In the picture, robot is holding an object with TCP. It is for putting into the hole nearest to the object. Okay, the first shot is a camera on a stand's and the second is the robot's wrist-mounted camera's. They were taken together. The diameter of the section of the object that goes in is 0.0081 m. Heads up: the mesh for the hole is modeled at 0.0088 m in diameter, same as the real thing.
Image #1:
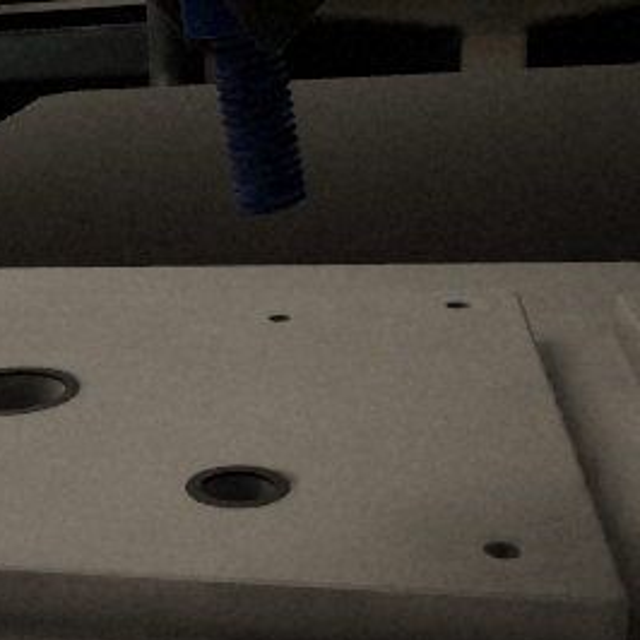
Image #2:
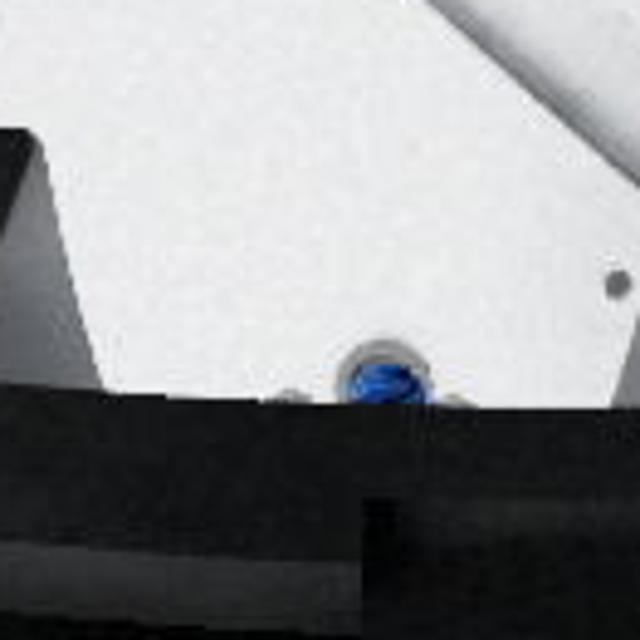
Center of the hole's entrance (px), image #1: (237, 486)
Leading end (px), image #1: (271, 204)
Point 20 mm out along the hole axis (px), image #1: (232, 328)
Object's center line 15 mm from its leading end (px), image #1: (251, 73)
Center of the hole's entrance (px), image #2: (383, 388)
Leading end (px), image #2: (387, 398)
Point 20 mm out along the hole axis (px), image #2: (379, 418)
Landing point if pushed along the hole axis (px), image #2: (393, 349)
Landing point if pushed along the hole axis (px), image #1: (276, 479)
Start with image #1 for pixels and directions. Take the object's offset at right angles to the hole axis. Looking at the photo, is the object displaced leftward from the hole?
No
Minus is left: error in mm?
4.7 mm
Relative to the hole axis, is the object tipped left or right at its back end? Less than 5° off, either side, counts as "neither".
Left
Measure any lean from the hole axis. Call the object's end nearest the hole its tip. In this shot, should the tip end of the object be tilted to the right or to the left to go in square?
It should be tilted to the left.
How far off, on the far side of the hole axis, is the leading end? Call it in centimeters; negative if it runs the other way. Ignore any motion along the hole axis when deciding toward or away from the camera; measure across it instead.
0.20
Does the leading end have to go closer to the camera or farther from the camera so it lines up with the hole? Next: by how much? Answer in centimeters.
Closer, 0.20 cm
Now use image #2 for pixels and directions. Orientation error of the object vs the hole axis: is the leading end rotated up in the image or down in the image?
Up
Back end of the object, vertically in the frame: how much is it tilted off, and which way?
7°, down
